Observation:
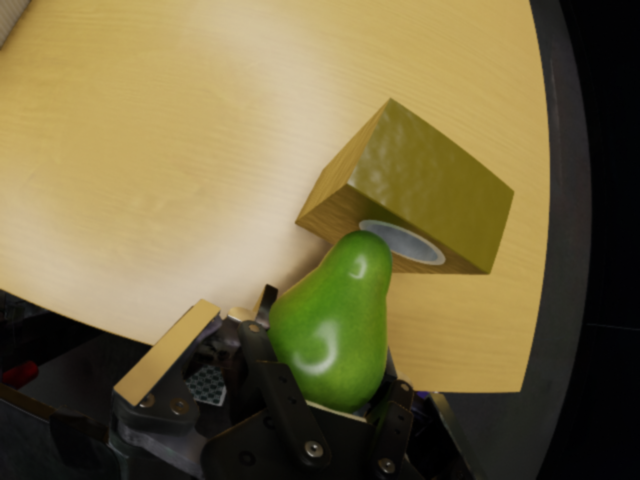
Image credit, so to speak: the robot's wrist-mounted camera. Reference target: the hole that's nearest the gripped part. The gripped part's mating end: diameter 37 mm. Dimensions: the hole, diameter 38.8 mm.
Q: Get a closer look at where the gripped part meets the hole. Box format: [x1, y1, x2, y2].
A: [220, 180, 470, 430]
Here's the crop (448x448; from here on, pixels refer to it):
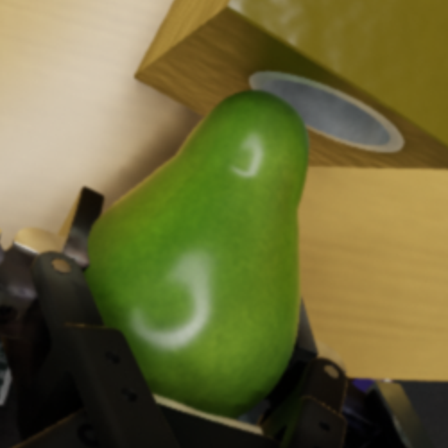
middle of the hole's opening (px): (325, 114)
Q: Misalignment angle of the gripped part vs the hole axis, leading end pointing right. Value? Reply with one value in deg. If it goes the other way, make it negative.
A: -1.0
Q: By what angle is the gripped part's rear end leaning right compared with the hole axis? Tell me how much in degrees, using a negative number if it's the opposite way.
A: 1.0
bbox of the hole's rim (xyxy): [262, 79, 389, 145]
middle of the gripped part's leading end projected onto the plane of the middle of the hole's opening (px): (275, 97)
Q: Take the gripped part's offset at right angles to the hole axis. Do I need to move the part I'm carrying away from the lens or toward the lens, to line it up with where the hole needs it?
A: I need to move it toward the lens.
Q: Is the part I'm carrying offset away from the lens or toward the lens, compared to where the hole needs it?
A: It's offset away from the lens.
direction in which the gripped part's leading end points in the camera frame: [0.43, -0.88, 0.20]
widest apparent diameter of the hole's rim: 137 px
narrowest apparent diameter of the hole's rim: 39 px
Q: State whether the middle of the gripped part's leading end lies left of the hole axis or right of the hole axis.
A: left
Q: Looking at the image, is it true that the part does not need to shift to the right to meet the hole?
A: No
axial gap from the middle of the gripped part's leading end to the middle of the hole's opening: 0 mm
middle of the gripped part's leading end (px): (274, 98)
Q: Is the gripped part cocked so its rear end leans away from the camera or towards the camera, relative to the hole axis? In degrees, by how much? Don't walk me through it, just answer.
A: towards, 0.8 degrees
